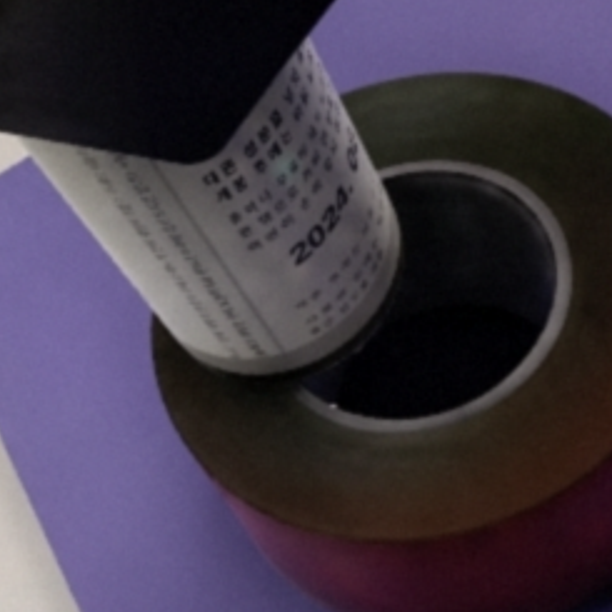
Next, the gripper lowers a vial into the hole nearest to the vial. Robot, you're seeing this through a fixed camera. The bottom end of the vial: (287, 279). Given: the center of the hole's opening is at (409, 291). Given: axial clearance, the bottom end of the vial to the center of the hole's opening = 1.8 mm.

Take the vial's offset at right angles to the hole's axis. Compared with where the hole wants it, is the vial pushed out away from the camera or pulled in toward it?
Pushed out

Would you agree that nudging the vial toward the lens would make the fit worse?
No

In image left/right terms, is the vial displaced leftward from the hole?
Yes

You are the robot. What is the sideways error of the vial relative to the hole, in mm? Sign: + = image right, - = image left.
-10 mm

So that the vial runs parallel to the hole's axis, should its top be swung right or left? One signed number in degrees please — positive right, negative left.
3.2

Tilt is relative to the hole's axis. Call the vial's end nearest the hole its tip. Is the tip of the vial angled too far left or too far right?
Too far right

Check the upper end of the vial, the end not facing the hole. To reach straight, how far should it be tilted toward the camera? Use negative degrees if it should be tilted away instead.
-1.5°

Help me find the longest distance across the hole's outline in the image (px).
287 px

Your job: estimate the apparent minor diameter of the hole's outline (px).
235 px

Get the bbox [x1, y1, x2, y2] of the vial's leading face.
[173, 174, 406, 389]

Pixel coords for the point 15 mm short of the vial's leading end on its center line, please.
(236, 199)

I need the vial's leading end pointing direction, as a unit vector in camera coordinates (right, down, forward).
[0.39, 0.40, 0.83]

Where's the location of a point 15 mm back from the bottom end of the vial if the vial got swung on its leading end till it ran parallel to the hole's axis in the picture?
(243, 191)

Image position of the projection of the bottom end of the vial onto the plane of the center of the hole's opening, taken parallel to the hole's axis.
(292, 289)

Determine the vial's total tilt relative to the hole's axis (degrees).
3.5 degrees
